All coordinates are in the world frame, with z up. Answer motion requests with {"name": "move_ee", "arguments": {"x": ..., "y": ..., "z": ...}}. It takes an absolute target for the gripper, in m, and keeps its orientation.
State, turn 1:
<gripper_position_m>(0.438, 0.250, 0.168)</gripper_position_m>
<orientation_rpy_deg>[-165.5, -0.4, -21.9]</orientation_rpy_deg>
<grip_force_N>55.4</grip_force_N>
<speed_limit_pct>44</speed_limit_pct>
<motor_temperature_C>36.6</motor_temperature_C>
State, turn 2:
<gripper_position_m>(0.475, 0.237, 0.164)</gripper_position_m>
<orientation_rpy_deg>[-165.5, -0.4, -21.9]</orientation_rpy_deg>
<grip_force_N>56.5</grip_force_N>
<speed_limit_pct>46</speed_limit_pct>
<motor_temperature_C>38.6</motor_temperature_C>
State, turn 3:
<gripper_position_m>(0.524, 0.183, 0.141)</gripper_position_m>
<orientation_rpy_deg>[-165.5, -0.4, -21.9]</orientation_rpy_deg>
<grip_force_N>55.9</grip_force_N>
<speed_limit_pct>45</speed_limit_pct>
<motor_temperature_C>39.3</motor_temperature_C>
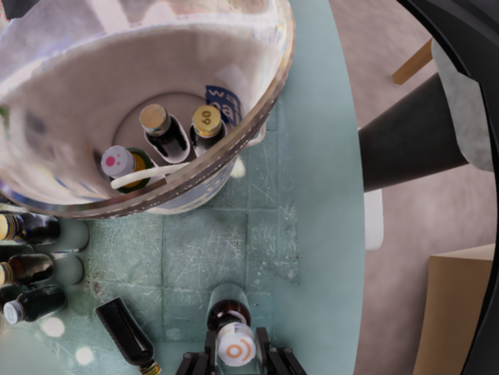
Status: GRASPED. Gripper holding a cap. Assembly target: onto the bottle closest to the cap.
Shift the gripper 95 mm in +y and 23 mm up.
{"name": "move_ee", "arguments": {"x": 0.524, "y": 0.278, "z": 0.164}}
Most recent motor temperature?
39.3 C
